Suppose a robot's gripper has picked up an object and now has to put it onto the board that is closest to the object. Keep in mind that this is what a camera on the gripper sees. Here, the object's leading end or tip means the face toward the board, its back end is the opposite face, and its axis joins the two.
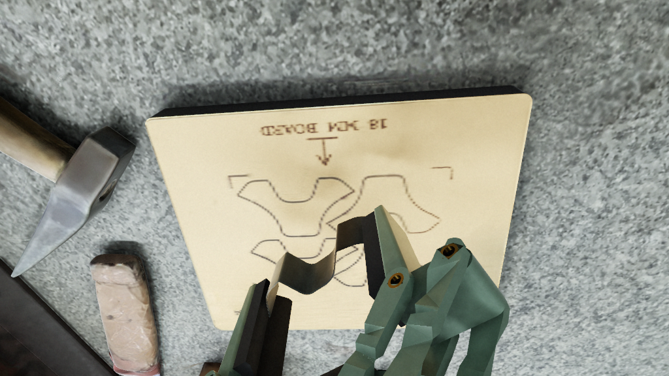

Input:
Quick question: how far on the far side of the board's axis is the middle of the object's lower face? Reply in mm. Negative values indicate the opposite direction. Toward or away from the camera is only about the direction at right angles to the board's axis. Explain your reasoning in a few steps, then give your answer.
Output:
Leading end at [318, 247], board at [341, 237]
Gap along the axis ≈ 31.0 mm
Pushed straight on, it lands at [323, 215]
Its miss has a component of 20.2 px nearer to the camera
Scale that way ≈ 1.34 px/mm
Offset = 20.2 / 1.34 = 15.1 mm
=> -15.1

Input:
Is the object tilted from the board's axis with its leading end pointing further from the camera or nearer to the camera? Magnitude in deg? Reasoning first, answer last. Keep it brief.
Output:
Leading end at [318, 247]
20 mm back along its center line: [315, 272]
If it were straight, that would be at [315, 273]
The difference has a component of 1.8 px nearer to the camera
At about 1.59 px/mm, that's 1.8 / 1.59 = 1.1 mm
Its back end leans asin(1.1 / 20) = 3° that way, so its leading end points further from the camera
=> further, 3°

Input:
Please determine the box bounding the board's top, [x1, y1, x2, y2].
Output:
[141, 91, 535, 331]

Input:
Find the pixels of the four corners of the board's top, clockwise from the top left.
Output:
[141, 117], [535, 91], [491, 327], [215, 331]

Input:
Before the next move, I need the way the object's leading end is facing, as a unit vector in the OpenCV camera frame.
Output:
[0.05, -0.43, 0.90]

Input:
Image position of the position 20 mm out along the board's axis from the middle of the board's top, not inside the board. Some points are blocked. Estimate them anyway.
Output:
[339, 258]
